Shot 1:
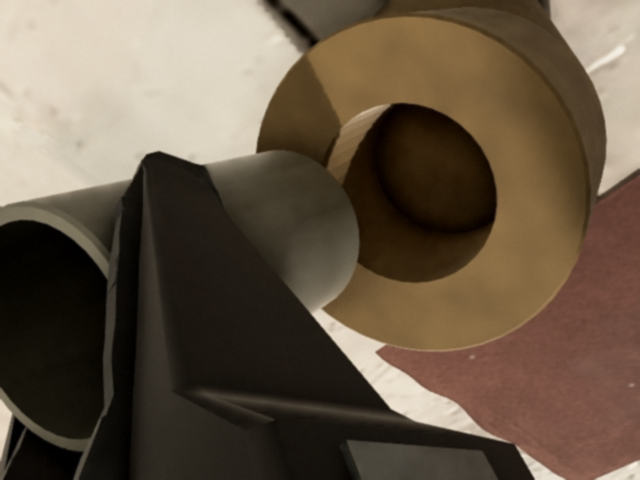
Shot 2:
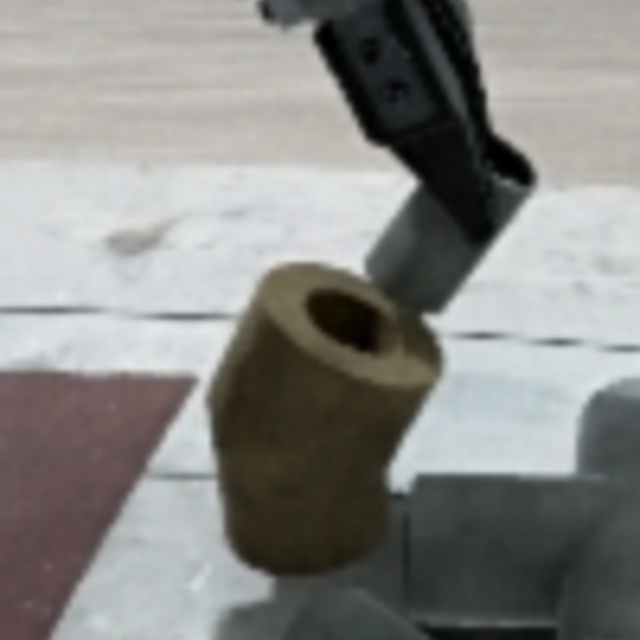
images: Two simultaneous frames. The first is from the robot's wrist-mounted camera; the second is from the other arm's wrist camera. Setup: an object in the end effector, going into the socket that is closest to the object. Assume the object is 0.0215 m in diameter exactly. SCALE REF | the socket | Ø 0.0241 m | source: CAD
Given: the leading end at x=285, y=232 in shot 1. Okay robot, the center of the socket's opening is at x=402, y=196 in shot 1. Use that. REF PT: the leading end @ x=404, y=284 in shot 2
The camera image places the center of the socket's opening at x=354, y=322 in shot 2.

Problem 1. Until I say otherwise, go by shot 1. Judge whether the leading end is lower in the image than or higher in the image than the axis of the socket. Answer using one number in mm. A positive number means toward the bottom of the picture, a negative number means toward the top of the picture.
+4.5
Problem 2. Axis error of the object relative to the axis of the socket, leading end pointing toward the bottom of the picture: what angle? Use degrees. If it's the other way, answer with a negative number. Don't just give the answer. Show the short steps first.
Leading end at x=285, y=232
30 mm back along its center line: x=117, y=302
If it were straight, that would be at x=131, y=333
The difference has a component of 27.5 px toward the top of the picture
At about 9.75 px/mm, that's 27.5 / 9.75 = 2.8 mm
Its rear end leans asin(2.8 / 30) = 5° that way, so its leading end points toward the bottom of the picture
Answer: +5
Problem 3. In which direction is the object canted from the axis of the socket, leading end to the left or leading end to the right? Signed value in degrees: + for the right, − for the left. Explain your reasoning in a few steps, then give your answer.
Leading end at x=285, y=232
30 mm back along its center line: x=117, y=302
If it were straight, that would be at x=131, y=333
The difference has a component of 12.2 px to the left
At about 8.78 px/mm, that's 12.2 / 8.78 = 1.4 mm
Its rear end leans asin(1.4 / 30) = 3° that way, so its leading end points to the right
Answer: +3
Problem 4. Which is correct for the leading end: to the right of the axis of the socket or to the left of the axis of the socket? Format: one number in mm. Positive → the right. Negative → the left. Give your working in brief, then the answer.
Leading end at x=285, y=232, socket at x=402, y=196
Gap along the axis ≈ 7.6 mm
Pushed straight in, it lands at x=311, y=215
Its miss has a component of 91.8 px to the left
Scale that way ≈ 6.9 px/mm
Offset = 91.8 / 6.9 = 13.3 mm
Answer: -13.3
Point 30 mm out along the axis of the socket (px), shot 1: x=296, y=283
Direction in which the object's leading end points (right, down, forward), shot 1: [0.47, -0.22, 0.85]
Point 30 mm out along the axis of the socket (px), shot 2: x=415, y=211
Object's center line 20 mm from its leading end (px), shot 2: x=452, y=218
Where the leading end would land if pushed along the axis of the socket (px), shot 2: x=389, y=311
